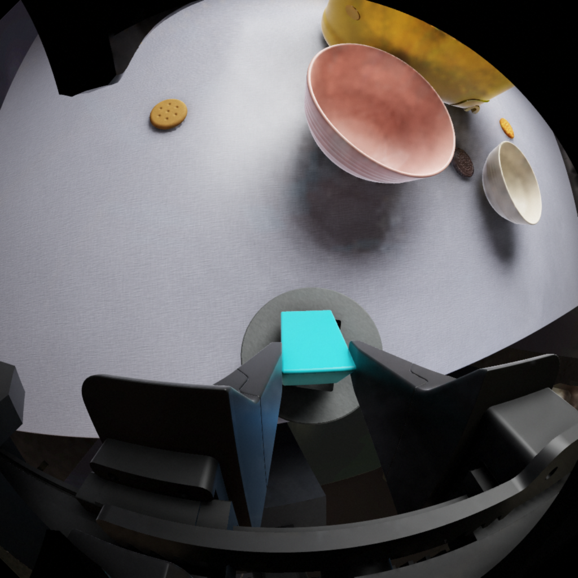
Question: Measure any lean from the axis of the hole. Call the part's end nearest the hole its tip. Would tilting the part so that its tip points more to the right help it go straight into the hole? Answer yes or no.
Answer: yes
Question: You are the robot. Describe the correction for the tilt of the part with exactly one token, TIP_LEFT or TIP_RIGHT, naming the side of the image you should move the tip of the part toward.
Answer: TIP_RIGHT
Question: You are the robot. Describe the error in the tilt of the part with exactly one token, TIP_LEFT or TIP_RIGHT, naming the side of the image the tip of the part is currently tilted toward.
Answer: TIP_LEFT
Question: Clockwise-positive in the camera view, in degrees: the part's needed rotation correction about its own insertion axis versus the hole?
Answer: 12°
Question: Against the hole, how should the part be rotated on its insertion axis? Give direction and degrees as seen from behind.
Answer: Clockwise 12°
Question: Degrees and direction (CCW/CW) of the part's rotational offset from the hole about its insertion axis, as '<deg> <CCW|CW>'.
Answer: 12 CCW
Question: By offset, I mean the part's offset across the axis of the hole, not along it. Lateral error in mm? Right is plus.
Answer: -1.9 mm
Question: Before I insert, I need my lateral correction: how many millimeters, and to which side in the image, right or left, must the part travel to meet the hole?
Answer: 1.9 mm, right
